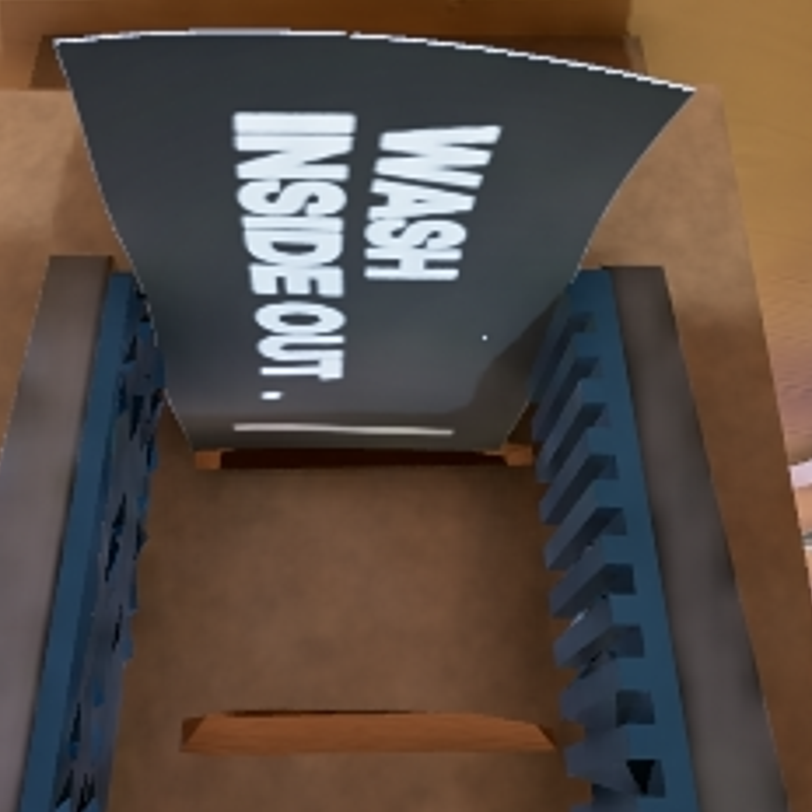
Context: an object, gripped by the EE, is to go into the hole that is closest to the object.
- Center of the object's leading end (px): (345, 448)
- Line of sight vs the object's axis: 15°
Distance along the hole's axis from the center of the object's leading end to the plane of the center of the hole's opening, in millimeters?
Can't tell exactly when looking along the axis: about 0 to 13 mm. A look from the side would settle it.
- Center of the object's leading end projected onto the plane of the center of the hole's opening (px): (345, 449)
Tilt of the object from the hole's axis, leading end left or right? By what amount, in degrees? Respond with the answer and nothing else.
2° left
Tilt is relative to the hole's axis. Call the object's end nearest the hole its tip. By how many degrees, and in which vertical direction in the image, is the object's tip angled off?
12° down
